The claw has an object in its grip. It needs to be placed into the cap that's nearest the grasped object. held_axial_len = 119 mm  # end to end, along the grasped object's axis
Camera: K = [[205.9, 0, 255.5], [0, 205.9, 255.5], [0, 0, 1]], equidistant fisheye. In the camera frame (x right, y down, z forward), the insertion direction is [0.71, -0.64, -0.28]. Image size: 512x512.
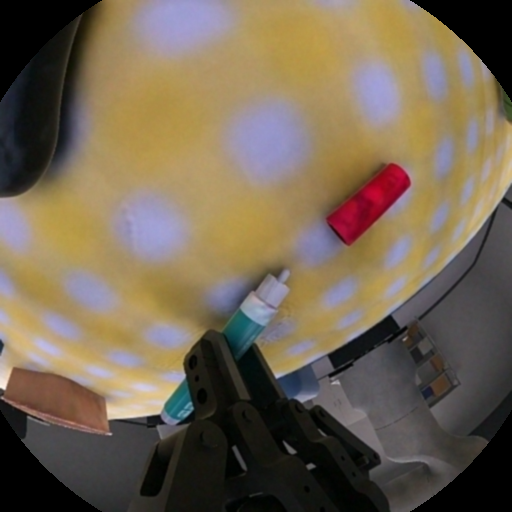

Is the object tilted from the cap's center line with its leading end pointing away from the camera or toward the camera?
Away
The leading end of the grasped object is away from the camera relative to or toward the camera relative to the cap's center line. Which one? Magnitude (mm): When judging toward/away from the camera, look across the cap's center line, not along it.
Can't tell exactly from this view: somewhere between 6.0 mm toward and 16.0 mm away. I'd look again from closer, or from another side.
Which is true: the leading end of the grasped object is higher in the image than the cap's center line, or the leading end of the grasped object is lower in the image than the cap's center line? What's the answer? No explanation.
Higher
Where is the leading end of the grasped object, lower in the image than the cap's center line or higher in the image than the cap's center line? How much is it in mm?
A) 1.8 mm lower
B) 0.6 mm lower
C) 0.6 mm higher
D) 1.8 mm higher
D
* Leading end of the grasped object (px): (289, 268)
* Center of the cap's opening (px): (336, 232)
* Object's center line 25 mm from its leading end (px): (256, 312)
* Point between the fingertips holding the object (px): (226, 357)
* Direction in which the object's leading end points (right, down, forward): [0.59, -0.81, -0.01]
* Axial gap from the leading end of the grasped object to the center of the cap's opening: 27.0 mm
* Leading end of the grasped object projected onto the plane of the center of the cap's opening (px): (334, 229)
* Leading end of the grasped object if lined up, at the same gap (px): (291, 271)
